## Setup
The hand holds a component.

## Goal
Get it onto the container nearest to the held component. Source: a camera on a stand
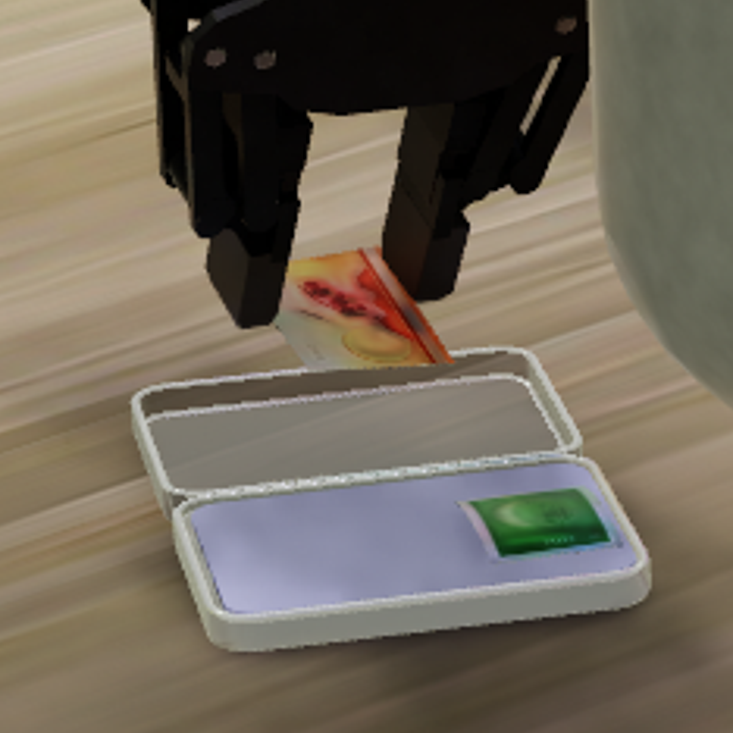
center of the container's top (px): [379, 477]
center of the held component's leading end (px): [343, 315]
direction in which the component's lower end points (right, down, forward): [-0.09, 0.81, 0.58]
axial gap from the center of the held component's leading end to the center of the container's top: 28.3 mm
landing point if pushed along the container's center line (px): [351, 453]

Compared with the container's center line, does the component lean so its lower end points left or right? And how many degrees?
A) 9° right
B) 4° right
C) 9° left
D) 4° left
C

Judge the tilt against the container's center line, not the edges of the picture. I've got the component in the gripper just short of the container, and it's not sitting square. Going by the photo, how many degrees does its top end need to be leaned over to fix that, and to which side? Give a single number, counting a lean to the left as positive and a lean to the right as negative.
9°

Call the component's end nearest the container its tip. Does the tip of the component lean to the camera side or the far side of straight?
It leans to the far side, by 10°.

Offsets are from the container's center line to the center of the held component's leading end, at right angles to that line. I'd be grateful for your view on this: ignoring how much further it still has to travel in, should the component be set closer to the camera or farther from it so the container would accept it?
closer

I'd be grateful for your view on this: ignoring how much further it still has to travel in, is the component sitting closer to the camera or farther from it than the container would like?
farther
